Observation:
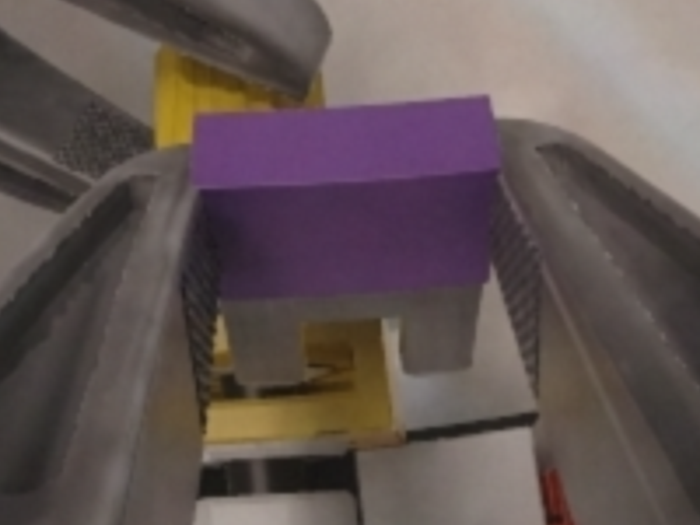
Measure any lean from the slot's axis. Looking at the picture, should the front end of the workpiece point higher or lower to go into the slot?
higher
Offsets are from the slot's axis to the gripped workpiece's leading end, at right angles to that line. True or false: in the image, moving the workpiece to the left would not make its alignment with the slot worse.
True
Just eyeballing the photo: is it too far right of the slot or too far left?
It's too far right.
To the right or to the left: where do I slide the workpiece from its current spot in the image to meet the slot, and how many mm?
To the left, 12.6 mm
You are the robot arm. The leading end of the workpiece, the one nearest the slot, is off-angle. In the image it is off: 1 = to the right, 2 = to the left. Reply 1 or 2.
2
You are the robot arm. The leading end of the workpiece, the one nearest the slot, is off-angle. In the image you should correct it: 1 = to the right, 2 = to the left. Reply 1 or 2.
1
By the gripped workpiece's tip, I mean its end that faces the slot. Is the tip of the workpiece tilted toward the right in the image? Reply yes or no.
no
